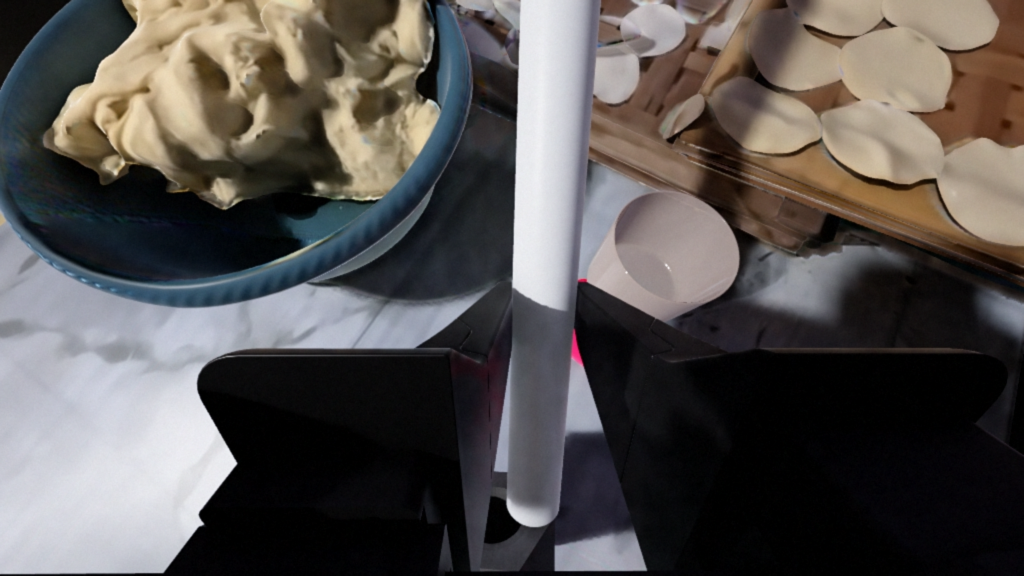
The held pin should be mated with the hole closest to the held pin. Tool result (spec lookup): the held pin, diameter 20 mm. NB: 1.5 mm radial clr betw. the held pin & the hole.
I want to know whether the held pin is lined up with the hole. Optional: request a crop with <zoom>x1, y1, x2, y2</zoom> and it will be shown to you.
<zoom>400, 266, 710, 576</zoom>
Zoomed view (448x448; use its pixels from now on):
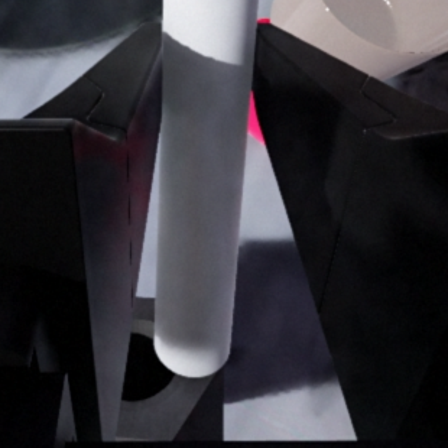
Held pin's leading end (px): x=191, y=341
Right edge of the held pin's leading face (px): x=229, y=341
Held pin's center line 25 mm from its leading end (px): x=196, y=263
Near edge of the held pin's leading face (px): x=195, y=378
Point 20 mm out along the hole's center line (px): x=131, y=293
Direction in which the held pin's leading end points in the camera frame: [-0.03, 0.96, 0.27]
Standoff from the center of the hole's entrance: 1.6 mm
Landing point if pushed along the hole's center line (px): x=191, y=346

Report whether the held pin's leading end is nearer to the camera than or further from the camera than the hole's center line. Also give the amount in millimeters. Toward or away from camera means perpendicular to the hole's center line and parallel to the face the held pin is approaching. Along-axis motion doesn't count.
Further, 2.1 mm

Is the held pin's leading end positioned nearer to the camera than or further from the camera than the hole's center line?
Further

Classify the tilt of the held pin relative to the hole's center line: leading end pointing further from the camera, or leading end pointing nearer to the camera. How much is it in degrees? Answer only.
0°

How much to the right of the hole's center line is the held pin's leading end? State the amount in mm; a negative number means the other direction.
15.1

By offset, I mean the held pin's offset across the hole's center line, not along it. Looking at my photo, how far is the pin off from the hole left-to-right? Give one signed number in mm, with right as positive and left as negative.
+15.1 mm
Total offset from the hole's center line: 15.2 mm
